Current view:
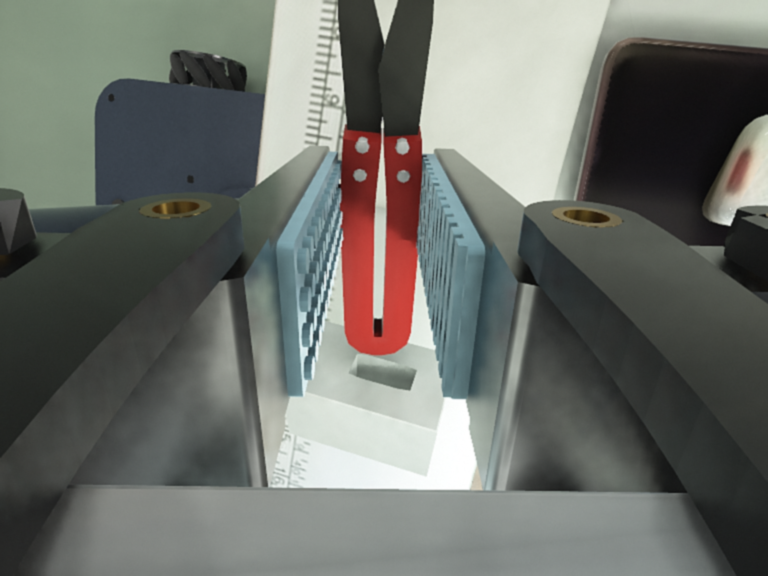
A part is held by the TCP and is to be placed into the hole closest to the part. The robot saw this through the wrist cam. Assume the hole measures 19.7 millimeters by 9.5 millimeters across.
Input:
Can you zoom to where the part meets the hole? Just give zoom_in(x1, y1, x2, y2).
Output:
zoom_in(280, 170, 590, 480)
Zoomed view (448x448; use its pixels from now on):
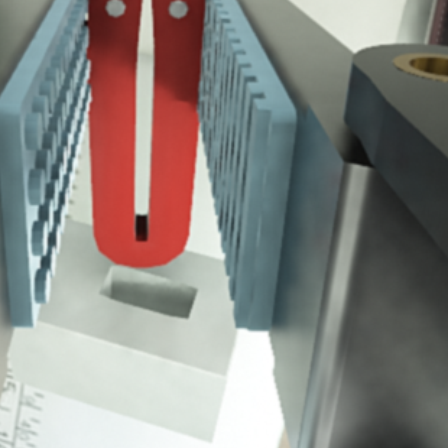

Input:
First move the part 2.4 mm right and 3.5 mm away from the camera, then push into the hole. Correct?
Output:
Not yet. That move goes the wrong way. Twist the part 17.0° clockwise, as seen from its tail end. Shift the part 2.4 mm right and 3.5 mm toward the camera. Then push it straight in.

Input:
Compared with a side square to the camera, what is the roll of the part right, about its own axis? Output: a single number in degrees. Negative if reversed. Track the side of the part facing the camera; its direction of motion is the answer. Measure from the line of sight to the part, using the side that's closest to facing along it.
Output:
+0.6
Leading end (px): (140, 254)
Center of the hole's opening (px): (148, 291)
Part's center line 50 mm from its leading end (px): (146, 46)
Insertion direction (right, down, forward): [-0.06, 0.75, 0.66]
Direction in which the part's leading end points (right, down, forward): [-0.03, 0.76, 0.65]
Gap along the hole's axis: 7.7 mm
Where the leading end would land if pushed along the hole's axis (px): (138, 277)
